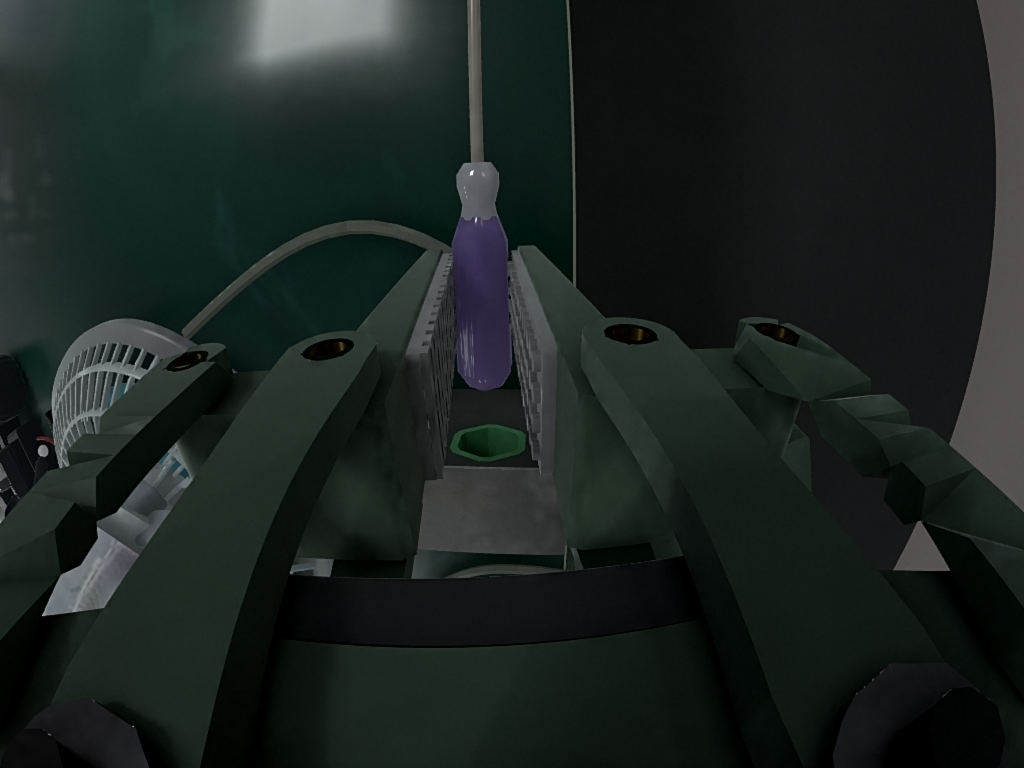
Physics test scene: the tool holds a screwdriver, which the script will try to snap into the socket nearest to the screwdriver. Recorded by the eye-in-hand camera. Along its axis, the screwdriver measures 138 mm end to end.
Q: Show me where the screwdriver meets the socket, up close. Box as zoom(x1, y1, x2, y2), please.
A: zoom(270, 110, 750, 590)
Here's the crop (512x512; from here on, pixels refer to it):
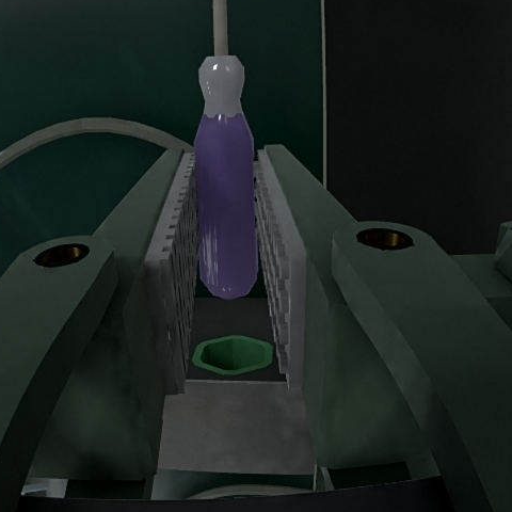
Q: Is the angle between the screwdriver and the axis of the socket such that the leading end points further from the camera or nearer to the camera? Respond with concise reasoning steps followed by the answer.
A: If it were straight, the screwdriver would be seen about 69° from end-on
It's seen about 65° from end-on
Its tail end leans 69 - 65 = 4° nearer to the camera, so its leading end points further from the camera
Final answer: further
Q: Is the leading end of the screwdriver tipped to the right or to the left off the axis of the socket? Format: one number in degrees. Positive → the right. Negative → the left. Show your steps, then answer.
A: Leading end at (230, 290)
50 mm back along its center line: (222, 104)
If it were straight, that would be at (225, 104)
The difference has a component of 2.3 px to the left
At about 4.05 px/mm, that's 2.3 / 4.05 = 0.6 mm
Its tail end leans asin(0.6 / 50) = 1° that way, so its leading end points to the right
Final answer: +1
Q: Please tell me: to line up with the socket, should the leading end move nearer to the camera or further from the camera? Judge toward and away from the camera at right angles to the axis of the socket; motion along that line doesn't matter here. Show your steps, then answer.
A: Leading end at (230, 290), socket at (233, 353)
Gap along the axis ≈ 25.2 mm
Pushed straight in, it lands at (233, 370)
Its miss has a component of 16.6 px nearer to the camera
Scale that way ≈ 1.58 px/mm
Offset = 16.6 / 1.58 = 10.5 mm
Final answer: further
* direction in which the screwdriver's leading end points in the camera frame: [0.02, 0.90, 0.43]
